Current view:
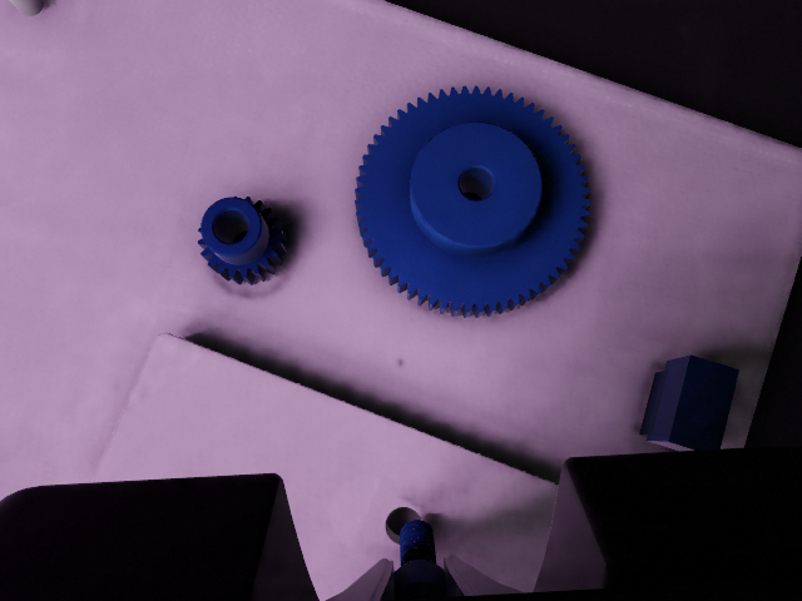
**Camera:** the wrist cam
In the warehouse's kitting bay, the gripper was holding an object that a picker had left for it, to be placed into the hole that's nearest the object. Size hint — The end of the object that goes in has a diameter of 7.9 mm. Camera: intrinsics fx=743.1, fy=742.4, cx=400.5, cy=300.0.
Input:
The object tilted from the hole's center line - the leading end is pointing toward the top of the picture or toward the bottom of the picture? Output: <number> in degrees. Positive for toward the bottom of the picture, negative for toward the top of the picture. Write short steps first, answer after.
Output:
Leading end at x=416, y=533
20 mm back along its center line: x=419, y=585
If it were straight, that would be at x=418, y=547
The difference has a component of 39.8 px toward the bottom of the picture
At about 5.02 px/mm, that's 39.8 / 5.02 = 7.9 mm
Its rear end leans asin(7.9 / 20) = 23° that way, so its leading end points toward the top of the picture
=> -23
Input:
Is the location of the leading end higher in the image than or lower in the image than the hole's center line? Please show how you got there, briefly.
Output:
Leading end at x=416, y=533, hole at x=404, y=525
Gap along the axis ≈ 5.0 mm
Pushed straight in, it lands at x=416, y=530
Its miss has a component of 5.1 px toward the bottom of the picture
Scale that way ≈ 4.3 px/mm
Offset = 5.1 / 4.3 = 1.2 mm
=> lower
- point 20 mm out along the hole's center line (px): x=404, y=537
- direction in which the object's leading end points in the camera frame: [-0.01, -0.24, 0.97]
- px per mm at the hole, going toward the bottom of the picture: 4.3
